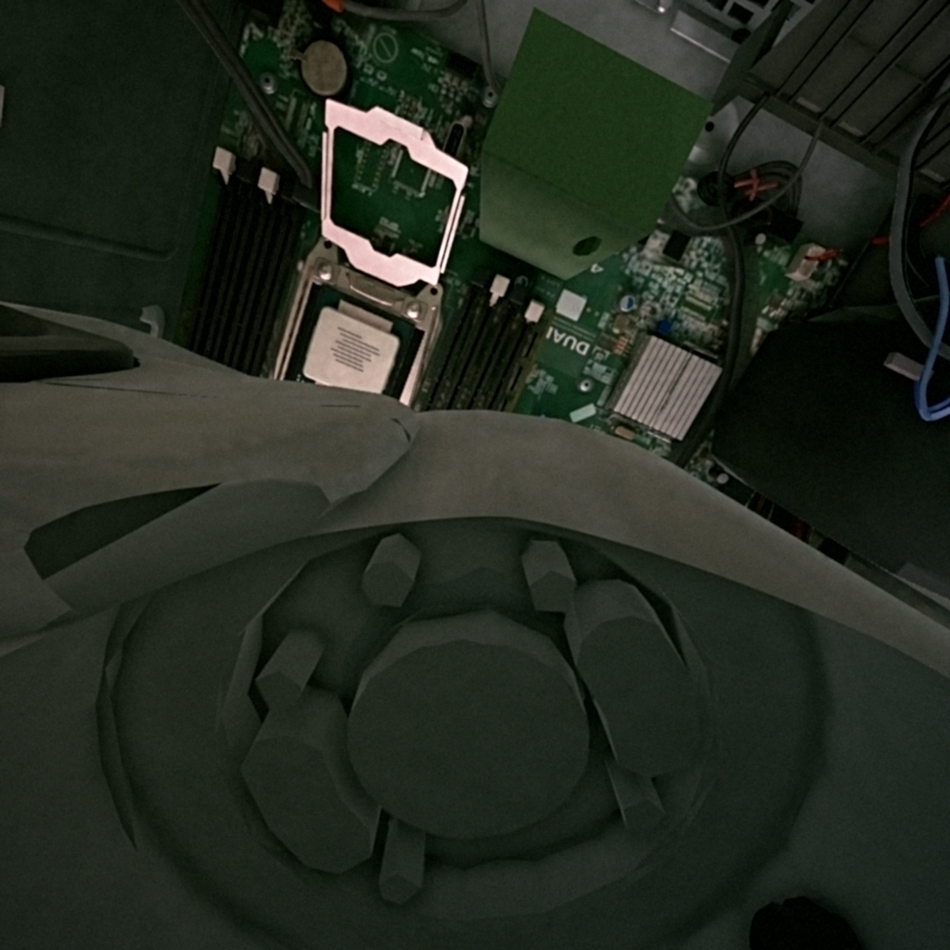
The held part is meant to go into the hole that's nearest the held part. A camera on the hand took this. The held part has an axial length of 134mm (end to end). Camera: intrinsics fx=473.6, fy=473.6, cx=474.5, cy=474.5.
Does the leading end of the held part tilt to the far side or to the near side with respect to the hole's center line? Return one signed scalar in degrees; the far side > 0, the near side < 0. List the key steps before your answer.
If it were straight, the held part would be seen about 85° from end-on
It's seen about 80° from end-on
Its rear end leans 85 - 80 = 5° to the near side, so its leading end points to the far side
Final answer: +5

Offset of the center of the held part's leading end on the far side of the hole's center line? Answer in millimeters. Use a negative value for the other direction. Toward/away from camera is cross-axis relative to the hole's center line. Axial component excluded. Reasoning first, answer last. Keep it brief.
Leading end at [548, 311], hole at [586, 247]
Gap along the axis ≈ 23.4 mm
Pushed straight in, it lands at [578, 245]
Its miss has a component of 1.9 px to the far side
Scale that way ≈ 0.69 px/mm
Offset = 1.9 / 0.69 = 2.8 mm
Final answer: +2.8

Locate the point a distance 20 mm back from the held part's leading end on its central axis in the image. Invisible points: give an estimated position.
[525, 364]

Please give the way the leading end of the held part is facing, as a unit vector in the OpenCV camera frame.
[0.40, -0.90, -0.18]

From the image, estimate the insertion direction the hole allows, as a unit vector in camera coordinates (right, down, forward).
[0.39, -0.88, -0.27]

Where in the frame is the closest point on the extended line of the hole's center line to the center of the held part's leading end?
[555, 314]
